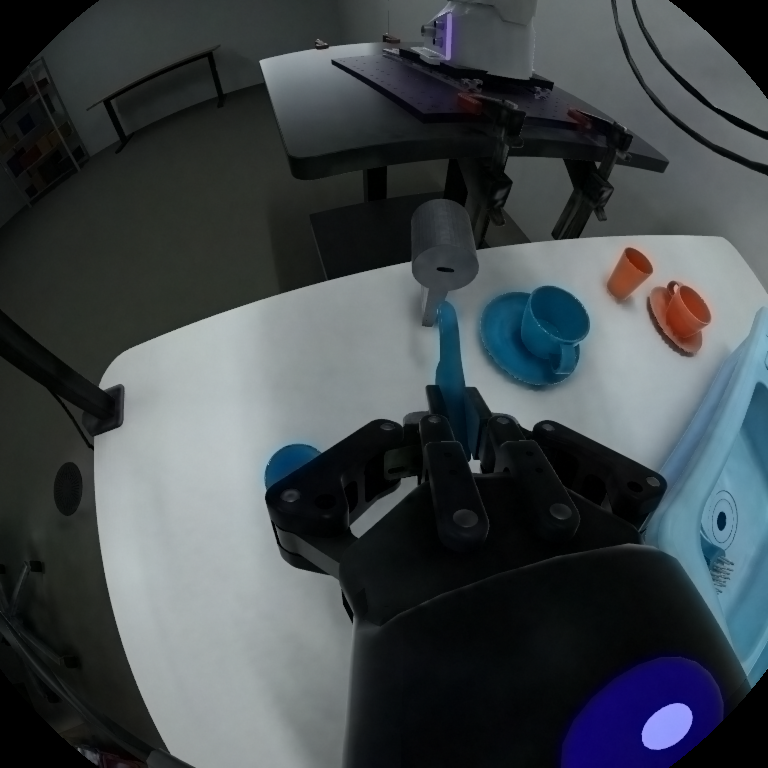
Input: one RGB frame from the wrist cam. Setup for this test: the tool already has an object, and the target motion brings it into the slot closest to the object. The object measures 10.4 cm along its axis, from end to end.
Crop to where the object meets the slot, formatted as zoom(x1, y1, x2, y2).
zoom(360, 240, 520, 400)
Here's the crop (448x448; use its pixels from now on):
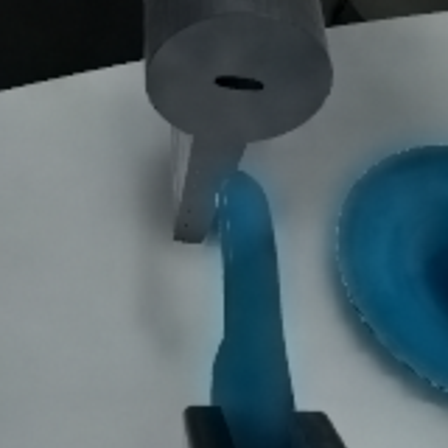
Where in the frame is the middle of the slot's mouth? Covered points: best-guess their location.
(239, 83)
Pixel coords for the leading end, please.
(239, 173)
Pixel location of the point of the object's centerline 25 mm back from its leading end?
(247, 256)
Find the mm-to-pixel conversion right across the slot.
3.9
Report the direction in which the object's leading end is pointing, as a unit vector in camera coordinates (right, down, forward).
[0.05, -0.85, 0.52]
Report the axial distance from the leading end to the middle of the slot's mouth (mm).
33.7
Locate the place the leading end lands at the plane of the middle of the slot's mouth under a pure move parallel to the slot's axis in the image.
(231, 70)
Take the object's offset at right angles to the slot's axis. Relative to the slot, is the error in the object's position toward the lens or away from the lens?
Toward the lens
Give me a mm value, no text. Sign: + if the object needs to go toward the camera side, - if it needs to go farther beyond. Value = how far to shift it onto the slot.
-5.1
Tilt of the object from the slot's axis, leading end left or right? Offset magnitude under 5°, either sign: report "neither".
neither
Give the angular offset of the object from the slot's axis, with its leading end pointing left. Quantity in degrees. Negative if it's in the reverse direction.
1.4
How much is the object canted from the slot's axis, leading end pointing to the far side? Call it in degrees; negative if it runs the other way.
6.8
